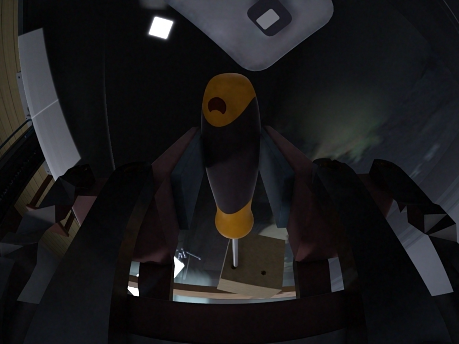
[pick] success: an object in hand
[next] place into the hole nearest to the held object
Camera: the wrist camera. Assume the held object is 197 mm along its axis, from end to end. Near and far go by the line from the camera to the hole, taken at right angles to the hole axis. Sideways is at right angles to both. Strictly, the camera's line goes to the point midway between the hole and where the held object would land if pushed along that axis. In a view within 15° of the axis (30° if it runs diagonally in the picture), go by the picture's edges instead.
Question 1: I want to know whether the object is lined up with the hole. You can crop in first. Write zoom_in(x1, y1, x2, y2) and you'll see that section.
zoom_in(180, 210, 280, 310)
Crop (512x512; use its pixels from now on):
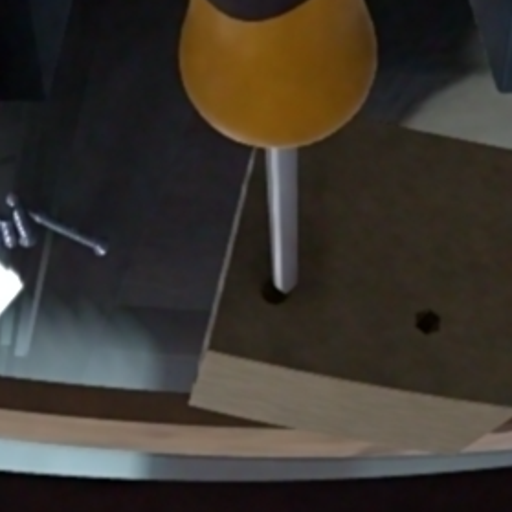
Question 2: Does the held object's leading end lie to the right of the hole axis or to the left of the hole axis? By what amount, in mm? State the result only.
Right, 1.9 mm
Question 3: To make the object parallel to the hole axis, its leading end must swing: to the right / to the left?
Left
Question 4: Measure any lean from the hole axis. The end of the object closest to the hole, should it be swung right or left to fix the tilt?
It should be swung left.
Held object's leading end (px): (285, 289)
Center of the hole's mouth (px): (275, 291)
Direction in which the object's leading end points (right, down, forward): [0.03, 0.75, 0.66]
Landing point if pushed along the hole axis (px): (284, 291)
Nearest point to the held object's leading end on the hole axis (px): (276, 288)
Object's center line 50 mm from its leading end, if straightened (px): (329, 196)
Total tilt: 10°
